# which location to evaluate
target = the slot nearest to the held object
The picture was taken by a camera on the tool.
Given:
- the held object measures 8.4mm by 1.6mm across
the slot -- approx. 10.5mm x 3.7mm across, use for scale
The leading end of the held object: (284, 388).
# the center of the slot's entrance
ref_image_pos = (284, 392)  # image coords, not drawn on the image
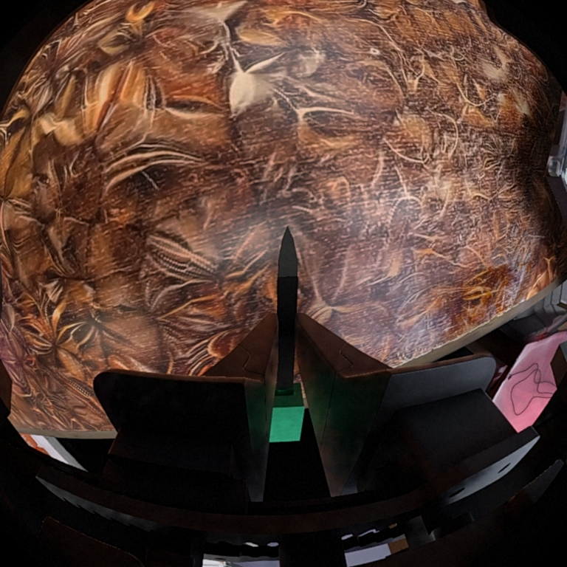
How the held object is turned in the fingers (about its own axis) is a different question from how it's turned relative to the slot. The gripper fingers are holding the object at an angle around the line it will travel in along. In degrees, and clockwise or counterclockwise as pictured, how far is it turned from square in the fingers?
9 degrees, counterclockwise

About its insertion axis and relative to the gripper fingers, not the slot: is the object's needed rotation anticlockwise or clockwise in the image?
clockwise

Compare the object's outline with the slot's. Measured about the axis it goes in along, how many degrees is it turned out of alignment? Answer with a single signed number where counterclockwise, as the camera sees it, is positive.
+9 degrees

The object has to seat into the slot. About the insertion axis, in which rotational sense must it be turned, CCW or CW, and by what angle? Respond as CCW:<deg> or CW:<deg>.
CW:9

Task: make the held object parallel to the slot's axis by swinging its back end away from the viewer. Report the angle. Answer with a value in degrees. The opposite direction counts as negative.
-8

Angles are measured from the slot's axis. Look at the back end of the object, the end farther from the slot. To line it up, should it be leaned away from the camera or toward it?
Toward it

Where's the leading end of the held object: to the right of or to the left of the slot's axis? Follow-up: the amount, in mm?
0.2 mm right

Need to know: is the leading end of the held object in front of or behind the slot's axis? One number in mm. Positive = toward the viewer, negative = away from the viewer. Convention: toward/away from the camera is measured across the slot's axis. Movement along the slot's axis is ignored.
-2.6
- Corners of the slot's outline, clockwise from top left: (273, 390), (294, 389), (295, 395), (274, 396)
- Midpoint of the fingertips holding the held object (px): (283, 324)
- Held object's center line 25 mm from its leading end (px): (286, 349)
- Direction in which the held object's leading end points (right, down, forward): [-0.02, 0.93, 0.36]
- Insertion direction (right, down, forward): [-0.02, 0.87, 0.49]
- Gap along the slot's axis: 0.5 mm
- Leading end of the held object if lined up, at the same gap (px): (284, 392)
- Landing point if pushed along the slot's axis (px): (284, 388)
